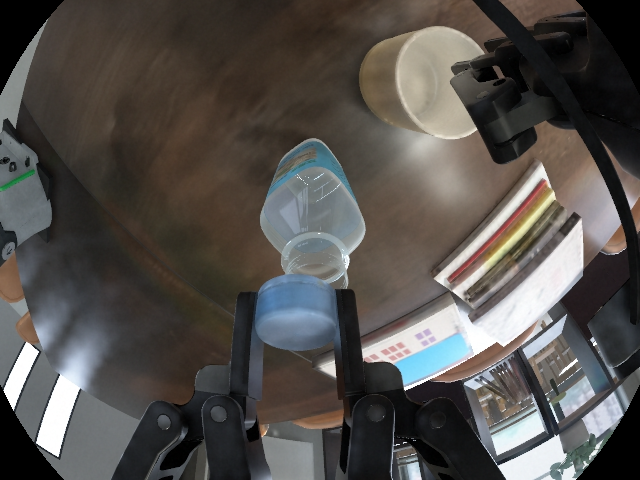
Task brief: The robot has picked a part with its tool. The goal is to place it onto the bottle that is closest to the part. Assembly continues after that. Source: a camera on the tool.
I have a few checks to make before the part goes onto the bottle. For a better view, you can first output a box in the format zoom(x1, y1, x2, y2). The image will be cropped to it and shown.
zoom(220, 220, 410, 410)
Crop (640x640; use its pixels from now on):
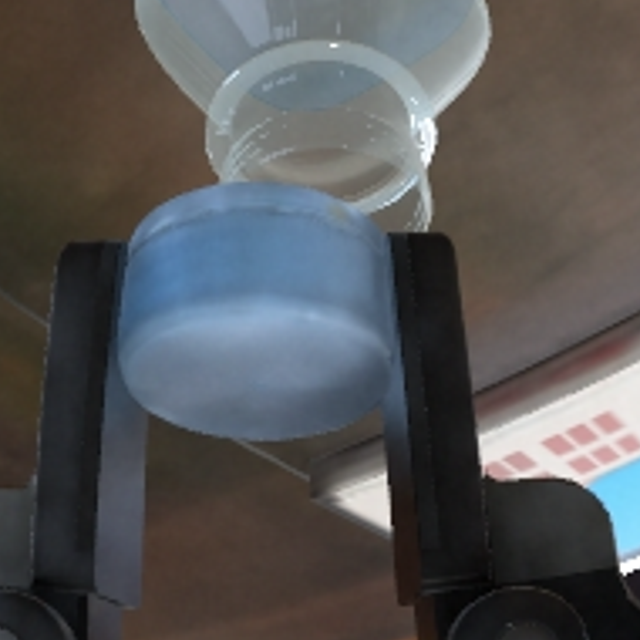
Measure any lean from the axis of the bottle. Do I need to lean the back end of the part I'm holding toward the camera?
Yes.
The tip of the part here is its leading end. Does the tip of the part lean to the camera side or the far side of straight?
It leans to the camera side, by 5°.
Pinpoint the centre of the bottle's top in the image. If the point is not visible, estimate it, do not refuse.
(325, 222)
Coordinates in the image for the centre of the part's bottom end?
(259, 267)
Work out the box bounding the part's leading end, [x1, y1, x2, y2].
[127, 178, 392, 336]
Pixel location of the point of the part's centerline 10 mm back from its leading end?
(258, 340)
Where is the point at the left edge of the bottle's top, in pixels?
(216, 223)
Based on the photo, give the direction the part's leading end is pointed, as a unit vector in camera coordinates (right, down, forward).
[-0.04, -0.63, 0.77]
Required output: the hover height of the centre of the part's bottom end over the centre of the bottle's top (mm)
7.9
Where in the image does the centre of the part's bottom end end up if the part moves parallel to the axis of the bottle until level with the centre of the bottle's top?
(261, 220)
